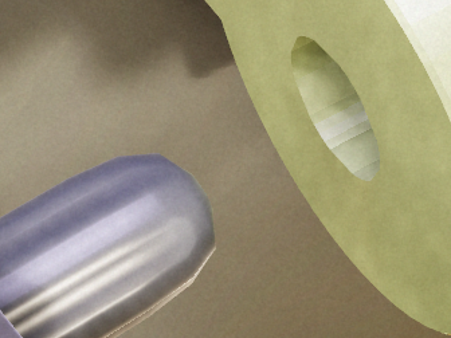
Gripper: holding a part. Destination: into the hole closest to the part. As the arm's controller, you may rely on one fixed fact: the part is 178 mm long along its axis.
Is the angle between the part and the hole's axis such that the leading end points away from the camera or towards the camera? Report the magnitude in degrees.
towards, 3 degrees

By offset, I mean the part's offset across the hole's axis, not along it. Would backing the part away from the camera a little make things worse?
No

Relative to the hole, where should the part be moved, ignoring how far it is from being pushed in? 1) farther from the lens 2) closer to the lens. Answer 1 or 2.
1

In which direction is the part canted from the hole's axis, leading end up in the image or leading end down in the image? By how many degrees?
up, 4 degrees

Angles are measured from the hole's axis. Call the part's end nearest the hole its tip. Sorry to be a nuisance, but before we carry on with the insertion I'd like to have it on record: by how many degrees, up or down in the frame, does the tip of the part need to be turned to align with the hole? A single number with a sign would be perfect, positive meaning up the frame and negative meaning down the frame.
-4°
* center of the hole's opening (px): (334, 108)
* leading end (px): (200, 191)
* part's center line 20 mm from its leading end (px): (44, 285)
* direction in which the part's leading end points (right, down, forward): [0.86, -0.51, 0.07]
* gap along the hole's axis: 19.6 mm
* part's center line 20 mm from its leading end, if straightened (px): (39, 274)
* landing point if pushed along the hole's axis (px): (353, 113)
